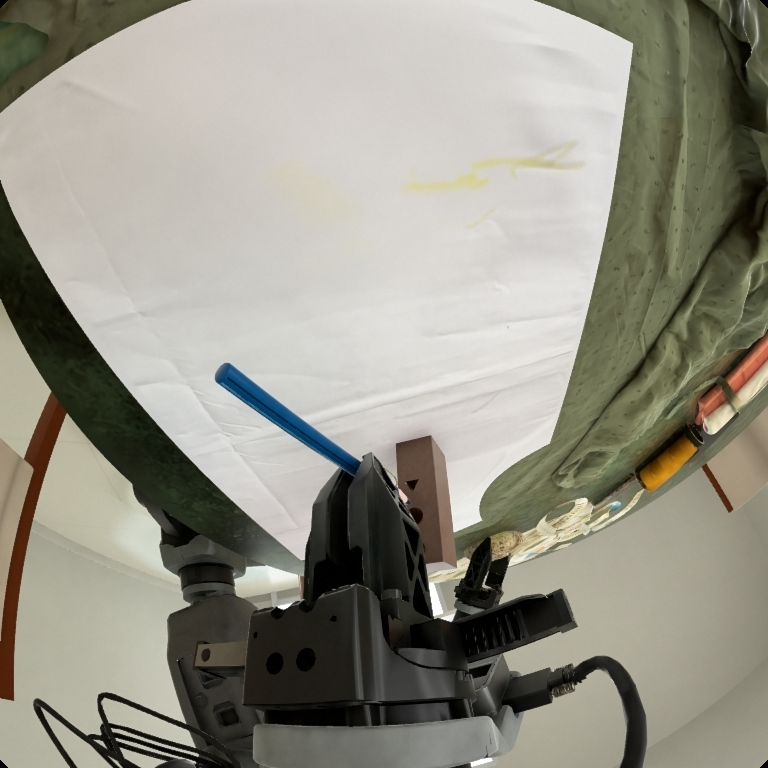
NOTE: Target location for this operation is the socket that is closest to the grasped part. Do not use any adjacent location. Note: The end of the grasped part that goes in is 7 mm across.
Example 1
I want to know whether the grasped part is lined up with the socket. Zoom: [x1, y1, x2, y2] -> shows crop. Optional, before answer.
[360, 460, 460, 560]
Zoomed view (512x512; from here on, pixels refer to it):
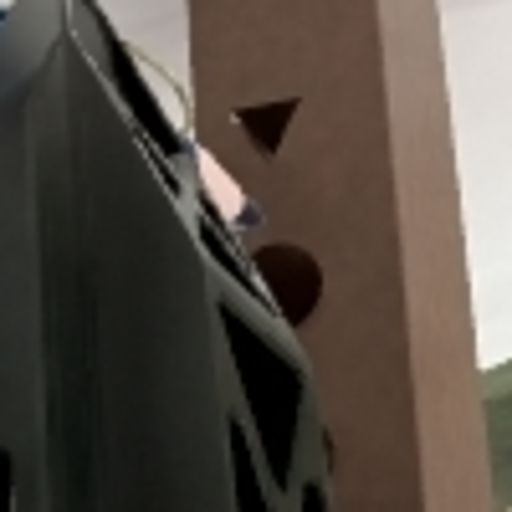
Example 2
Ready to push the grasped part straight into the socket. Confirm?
Not yet. Swing the grasped part's tail end 4° right, pivoting on its leading end. Shift the grasped part 0.003 m left and 0.003 m toward the bottom of the picture. Then push it straight in.
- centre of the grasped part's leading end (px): (256, 222)
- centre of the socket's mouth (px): (277, 287)
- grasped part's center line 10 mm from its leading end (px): (216, 197)
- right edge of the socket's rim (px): (322, 280)
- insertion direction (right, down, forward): [0.39, 0.55, 0.74]
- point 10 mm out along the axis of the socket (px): (247, 264)
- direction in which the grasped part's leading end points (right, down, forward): [0.46, 0.52, 0.72]
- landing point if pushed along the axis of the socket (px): (298, 257)
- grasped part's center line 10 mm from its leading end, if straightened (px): (223, 194)
